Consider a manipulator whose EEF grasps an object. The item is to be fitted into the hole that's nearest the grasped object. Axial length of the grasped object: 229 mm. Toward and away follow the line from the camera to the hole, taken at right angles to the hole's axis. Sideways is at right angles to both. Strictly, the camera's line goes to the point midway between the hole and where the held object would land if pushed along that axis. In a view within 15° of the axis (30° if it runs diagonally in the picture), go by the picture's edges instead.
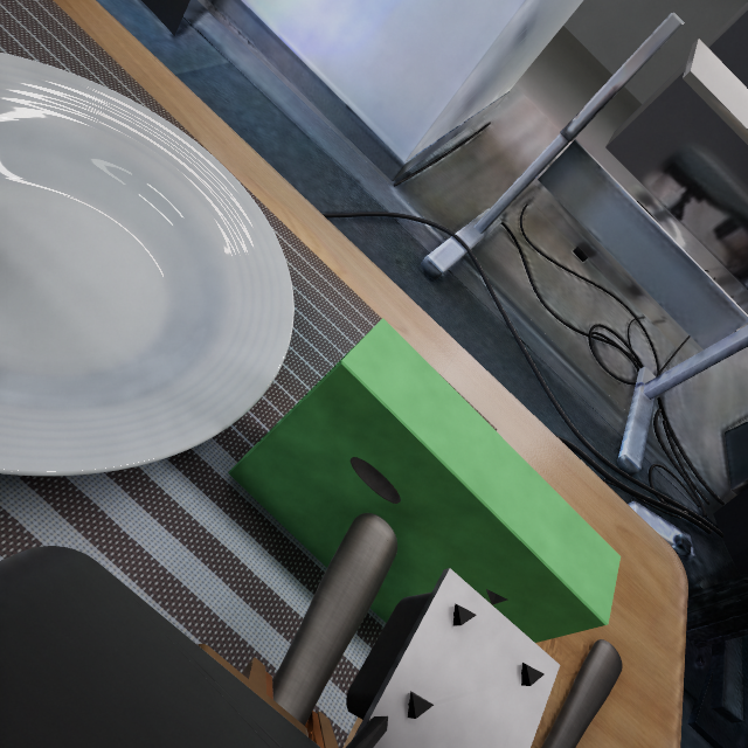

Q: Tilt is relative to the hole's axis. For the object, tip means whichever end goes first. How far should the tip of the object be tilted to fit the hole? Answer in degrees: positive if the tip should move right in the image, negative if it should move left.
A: +2.8°

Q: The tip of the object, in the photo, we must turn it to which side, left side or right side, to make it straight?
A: right

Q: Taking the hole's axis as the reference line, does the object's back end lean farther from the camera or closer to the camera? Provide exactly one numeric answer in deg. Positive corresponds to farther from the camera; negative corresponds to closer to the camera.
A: -2.3

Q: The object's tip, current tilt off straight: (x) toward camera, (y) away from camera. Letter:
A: y
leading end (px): [383, 521]
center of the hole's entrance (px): [375, 480]
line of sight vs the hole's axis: 50.6°
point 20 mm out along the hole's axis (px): [349, 517]

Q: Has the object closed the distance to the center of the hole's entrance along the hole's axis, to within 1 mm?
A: no
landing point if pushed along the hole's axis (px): [396, 501]
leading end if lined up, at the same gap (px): [361, 500]
